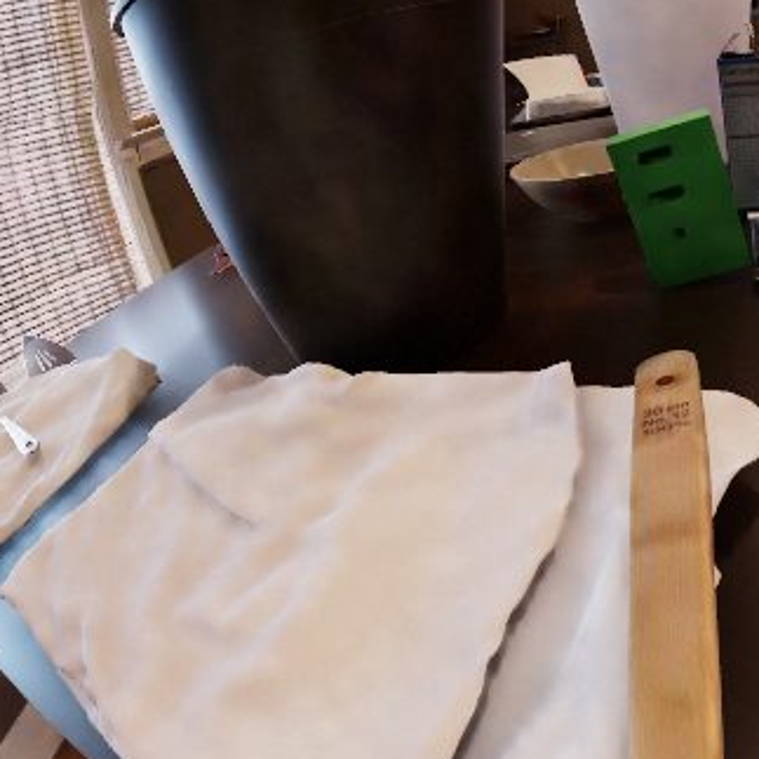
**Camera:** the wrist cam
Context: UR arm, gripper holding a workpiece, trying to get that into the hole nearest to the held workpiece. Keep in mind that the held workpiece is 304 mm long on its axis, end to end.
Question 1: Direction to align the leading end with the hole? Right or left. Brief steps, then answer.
Leading end at [666, 360], hole at [666, 195]
Gap along the axis ≈ 199.7 mm
Pushed straight in, it lands at [662, 199]
Its miss has a component of 4.3 px left
Scale that way ≈ 1.49 px/mm
Offset = 4.3 / 1.49 = 2.9 mm
So: Right
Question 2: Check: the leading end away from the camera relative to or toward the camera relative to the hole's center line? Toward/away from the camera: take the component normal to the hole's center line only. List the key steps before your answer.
Leading end at [666, 360], hole at [666, 195]
Gap along the axis ≈ 199.7 mm
Pushed straight in, it lands at [662, 199]
Its miss has a component of 4.4 px away from the camera
Scale that way ≈ 1.43 px/mm
Offset = 4.4 / 1.43 = 3.1 mm
So: Away
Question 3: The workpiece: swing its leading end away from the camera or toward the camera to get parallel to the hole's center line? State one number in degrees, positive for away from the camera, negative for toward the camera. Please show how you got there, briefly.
Leading end at [666, 360]
50 mm back along its center line: [669, 440]
If it were straight, that would be at [668, 450]
The difference has a component of 8.9 px toward the camera
At about 2.55 px/mm, that's 8.9 / 2.55 = 3.5 mm
Its tail end leans asin(3.5 / 50) = 4° that way, so its leading end points away from the camera
So: -4
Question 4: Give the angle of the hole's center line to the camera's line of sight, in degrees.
17
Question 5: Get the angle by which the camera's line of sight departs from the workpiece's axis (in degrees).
28
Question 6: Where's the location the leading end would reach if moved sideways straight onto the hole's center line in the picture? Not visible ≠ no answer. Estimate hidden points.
[674, 353]
